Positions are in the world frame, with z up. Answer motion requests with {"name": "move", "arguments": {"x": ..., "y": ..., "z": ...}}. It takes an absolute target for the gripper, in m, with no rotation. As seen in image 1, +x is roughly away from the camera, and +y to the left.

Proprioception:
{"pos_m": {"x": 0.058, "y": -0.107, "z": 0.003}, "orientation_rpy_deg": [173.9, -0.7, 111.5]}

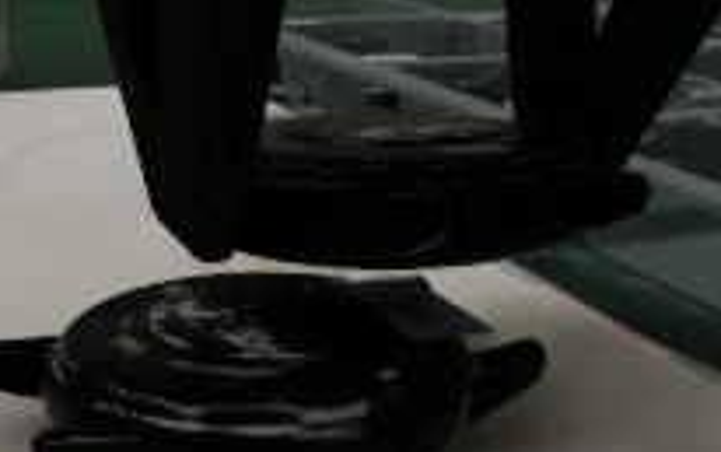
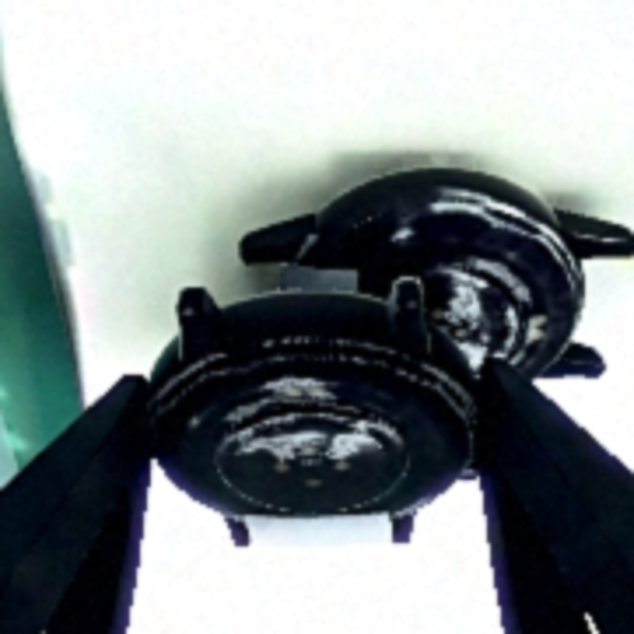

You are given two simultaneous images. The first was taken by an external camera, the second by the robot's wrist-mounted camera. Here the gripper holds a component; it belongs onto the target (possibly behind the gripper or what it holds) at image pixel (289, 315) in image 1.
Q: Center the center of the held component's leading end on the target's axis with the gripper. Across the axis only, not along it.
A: {"name": "move", "arguments": {"x": 0.048, "y": -0.095, "z": 0.003}}
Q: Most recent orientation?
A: [173.9, -0.7, 111.5]
